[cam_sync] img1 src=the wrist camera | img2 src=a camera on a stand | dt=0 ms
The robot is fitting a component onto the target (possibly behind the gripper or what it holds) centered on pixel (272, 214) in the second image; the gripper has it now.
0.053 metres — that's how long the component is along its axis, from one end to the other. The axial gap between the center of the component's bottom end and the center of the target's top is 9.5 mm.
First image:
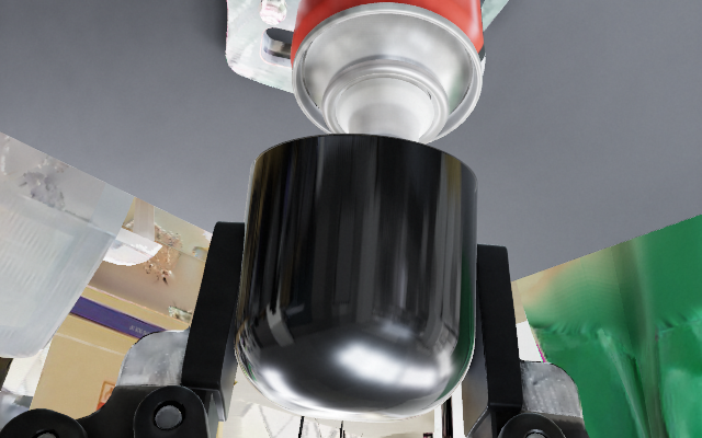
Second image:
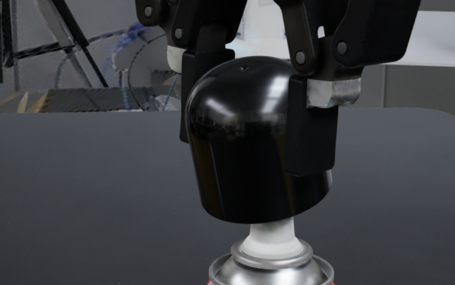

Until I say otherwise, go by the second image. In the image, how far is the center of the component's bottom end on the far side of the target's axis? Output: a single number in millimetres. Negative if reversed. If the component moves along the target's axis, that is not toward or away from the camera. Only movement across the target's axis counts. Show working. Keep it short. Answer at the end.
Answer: The second image: leading end at [265, 189], target at [272, 214]
The first image: leading end at [363, 184], target at [382, 155]
Let g be the gap along the axis, d the offset away from the second image's camera, and s the offset to the right in the second image
s ≈ -2.8 mm
In the second image it looks 10.1 mm out along the axis: 0.95 g + 0.33 d = 10.1
In the first image it looks 6.8 mm out along the axis: 0.77 g - 0.5 d - 0.39 s = 6.8
Solving: g = 9.5 mm, d = 3.2 mm
=> 3.2
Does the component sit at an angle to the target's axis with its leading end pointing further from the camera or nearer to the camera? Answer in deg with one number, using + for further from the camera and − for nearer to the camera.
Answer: 11
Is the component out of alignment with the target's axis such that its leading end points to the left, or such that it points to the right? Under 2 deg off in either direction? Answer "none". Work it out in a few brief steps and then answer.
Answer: Leading end at [265, 189]
50 mm back along its center line: [245, 74]
If it were straight, that would be at [268, 65]
The difference has a component of 22.6 px to the left
At about 2.62 px/mm, that's 22.6 / 2.62 = 8.6 mm
Its tail end leans asin(8.6 / 50) = 10° that way, so its leading end points to the right
=> right
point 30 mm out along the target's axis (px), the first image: [377, 262]
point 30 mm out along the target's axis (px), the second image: [274, 141]
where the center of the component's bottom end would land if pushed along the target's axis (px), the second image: [265, 211]
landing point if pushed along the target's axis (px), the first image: [365, 153]
